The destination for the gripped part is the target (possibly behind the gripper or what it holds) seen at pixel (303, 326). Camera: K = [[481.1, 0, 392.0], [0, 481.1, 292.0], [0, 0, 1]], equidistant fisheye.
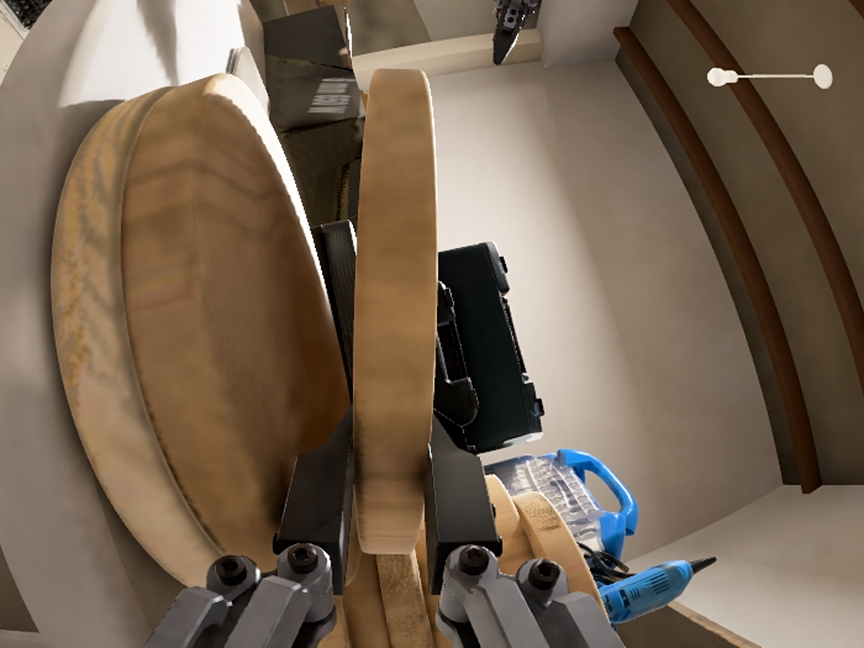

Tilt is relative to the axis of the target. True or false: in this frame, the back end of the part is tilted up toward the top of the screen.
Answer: False
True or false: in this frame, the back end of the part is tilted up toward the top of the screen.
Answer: False
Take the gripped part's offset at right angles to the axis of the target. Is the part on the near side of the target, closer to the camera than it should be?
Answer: No
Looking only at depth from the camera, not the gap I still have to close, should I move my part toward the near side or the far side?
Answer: Toward the near side.
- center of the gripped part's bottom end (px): (370, 310)
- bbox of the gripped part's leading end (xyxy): [352, 70, 378, 550]
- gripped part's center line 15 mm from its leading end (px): (404, 311)
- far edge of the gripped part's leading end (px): (376, 309)
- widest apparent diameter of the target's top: 529 px
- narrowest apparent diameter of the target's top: 126 px
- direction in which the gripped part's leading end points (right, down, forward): [-1.00, -0.03, -0.01]
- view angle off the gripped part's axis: 88°
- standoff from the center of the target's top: 26.9 mm
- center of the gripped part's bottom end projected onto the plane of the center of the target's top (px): (311, 324)
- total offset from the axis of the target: 19.7 mm
